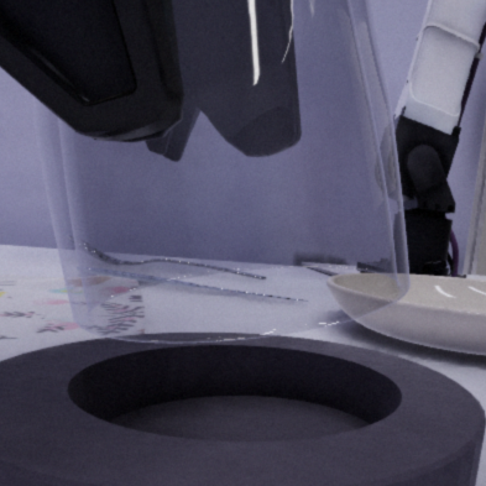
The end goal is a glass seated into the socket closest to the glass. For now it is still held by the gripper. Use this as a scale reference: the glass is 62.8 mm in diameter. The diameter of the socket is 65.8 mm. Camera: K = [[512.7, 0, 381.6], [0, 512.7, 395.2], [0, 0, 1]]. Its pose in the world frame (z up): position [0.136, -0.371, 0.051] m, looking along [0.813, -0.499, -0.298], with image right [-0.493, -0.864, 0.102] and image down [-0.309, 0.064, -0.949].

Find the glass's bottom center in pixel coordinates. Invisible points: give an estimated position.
(252, 295)
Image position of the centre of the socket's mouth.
(248, 380)
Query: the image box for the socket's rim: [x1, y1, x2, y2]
[67, 345, 401, 441]
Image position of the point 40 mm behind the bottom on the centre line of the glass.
(217, 58)
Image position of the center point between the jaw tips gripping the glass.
(179, 151)
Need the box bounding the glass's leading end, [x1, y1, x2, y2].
[75, 266, 409, 345]
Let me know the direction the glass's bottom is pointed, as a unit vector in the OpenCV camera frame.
[0.05, 0.91, 0.40]
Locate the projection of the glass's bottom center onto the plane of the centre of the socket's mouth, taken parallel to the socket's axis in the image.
(250, 382)
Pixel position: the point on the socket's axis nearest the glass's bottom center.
(250, 293)
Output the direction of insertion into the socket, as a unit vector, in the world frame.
[0.00, 0.00, -1.00]
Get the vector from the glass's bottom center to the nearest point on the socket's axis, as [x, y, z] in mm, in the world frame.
[1.8, -0.1, 0.0]
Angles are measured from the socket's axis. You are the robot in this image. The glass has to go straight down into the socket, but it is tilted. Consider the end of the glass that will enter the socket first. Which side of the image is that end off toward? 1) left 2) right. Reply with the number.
2
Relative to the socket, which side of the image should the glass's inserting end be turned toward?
Left
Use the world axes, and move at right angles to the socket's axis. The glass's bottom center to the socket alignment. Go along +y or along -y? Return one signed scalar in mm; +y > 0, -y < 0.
-0.1
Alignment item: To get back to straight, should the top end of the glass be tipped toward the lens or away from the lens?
The top end should be tipped 4° away from the lens.
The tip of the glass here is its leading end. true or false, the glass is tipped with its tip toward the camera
false
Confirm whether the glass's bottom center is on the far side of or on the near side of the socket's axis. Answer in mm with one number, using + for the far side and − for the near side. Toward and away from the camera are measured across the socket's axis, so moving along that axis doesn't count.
-1.8
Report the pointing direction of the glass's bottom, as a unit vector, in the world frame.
[0.02, -0.18, -0.98]
